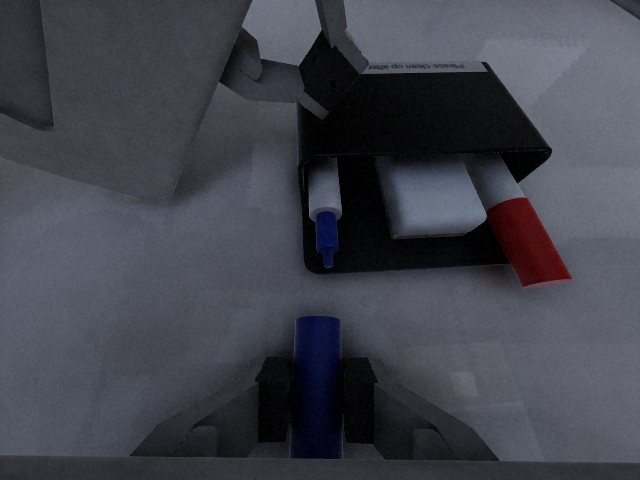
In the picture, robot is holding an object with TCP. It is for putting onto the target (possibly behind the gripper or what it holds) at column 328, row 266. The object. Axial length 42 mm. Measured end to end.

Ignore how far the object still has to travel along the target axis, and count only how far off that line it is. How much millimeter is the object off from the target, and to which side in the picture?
6.2 mm to the left

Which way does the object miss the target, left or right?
left

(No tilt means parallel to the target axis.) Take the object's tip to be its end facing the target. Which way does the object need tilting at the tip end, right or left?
Left

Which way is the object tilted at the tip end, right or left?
Right

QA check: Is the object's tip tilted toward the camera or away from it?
The tip is tilted 7° away from the camera.

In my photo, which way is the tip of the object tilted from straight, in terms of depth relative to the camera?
Away from the camera

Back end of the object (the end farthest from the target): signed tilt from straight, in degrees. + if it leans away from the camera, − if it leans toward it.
-7°
